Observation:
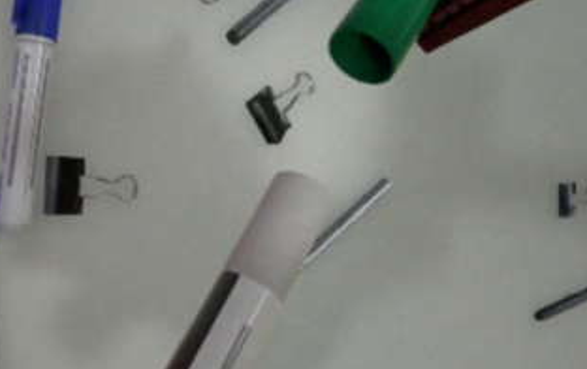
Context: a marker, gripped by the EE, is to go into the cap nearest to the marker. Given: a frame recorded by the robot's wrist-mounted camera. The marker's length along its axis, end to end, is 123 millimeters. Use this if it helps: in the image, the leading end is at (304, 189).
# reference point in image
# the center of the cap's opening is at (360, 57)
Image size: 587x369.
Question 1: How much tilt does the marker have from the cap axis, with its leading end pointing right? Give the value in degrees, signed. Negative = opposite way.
-4
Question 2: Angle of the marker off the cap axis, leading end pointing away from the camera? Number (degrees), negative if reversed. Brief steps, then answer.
If it were straight, the marker would be seen about 63° from end-on
It's seen about 65° from end-on
Its back end leans 65 - 63 = 2° away from the camera, so its leading end points toward the camera
Answer: -2
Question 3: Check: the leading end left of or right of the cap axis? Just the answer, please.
right
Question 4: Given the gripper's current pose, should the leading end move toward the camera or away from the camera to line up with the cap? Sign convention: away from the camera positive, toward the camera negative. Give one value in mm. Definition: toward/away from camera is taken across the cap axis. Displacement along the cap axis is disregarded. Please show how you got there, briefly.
Leading end at (304, 189), cap at (360, 57)
Gap along the axis ≈ 31.0 mm
Pushed straight in, it lands at (371, 84)
Its miss has a component of 17.6 px away from the camera
Scale that way ≈ 2.89 px/mm
Offset = 17.6 / 2.89 = 6.1 mm
Answer: -6.1
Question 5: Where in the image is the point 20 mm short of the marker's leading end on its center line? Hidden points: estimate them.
(259, 272)
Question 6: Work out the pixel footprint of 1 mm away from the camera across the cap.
3.0
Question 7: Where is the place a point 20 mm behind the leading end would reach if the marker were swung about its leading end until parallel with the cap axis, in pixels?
(254, 267)
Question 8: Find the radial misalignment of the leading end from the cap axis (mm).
8.0
